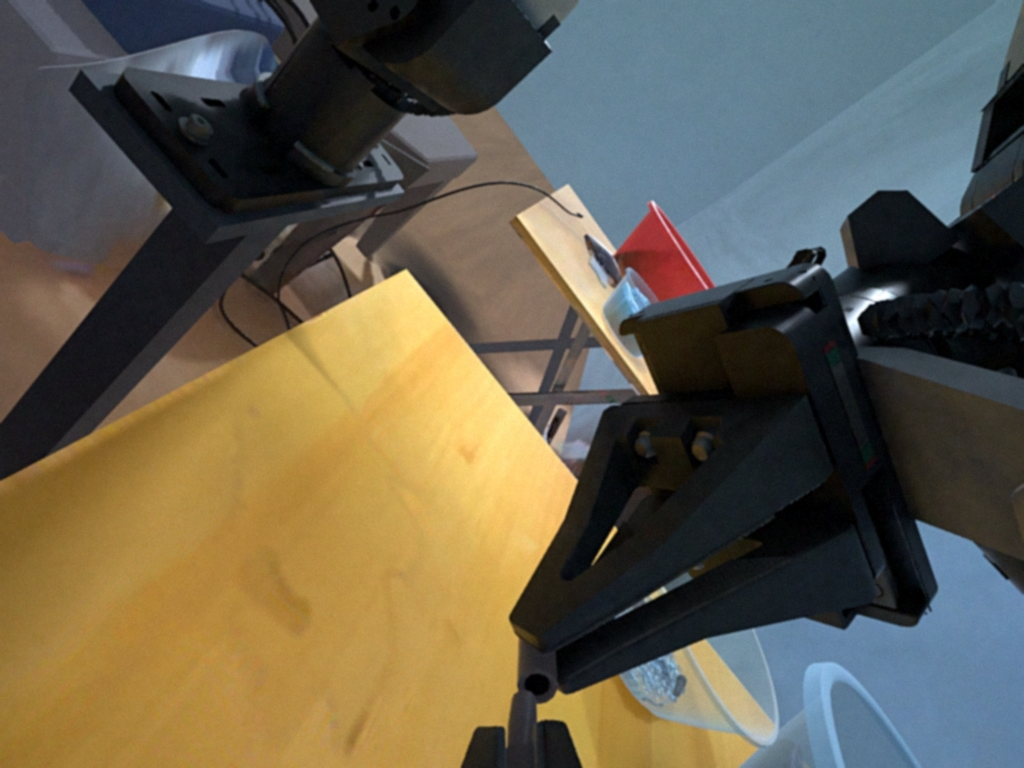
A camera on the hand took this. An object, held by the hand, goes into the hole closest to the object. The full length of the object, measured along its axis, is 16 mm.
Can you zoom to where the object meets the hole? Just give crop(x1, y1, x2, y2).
crop(380, 468, 680, 768)
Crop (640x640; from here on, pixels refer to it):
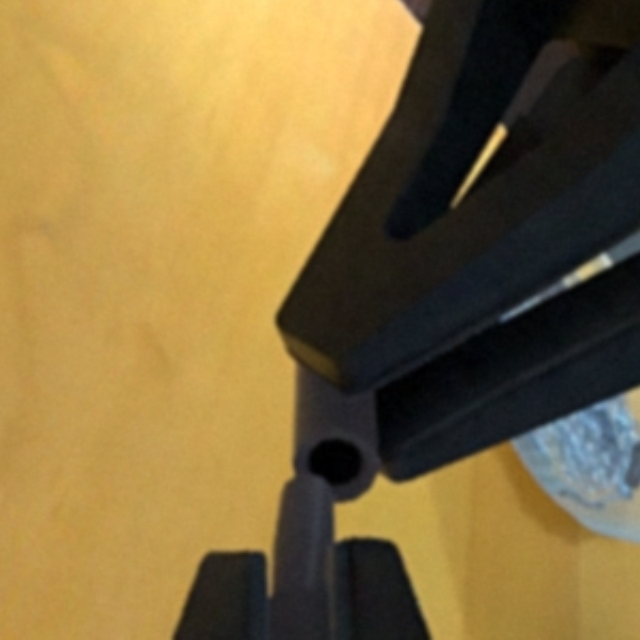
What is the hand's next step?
Shift the object 3 mm right and 9 mm to the far side. Then push it straight in.
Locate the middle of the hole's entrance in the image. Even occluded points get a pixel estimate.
[335, 466]
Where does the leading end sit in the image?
[307, 497]
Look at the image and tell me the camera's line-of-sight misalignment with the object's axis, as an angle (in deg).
41 deg
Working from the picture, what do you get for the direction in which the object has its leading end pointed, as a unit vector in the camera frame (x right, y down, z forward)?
[0.06, -0.20, 0.98]
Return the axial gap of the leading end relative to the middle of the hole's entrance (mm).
15 mm
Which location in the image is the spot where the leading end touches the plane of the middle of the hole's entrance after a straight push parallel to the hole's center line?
[311, 384]
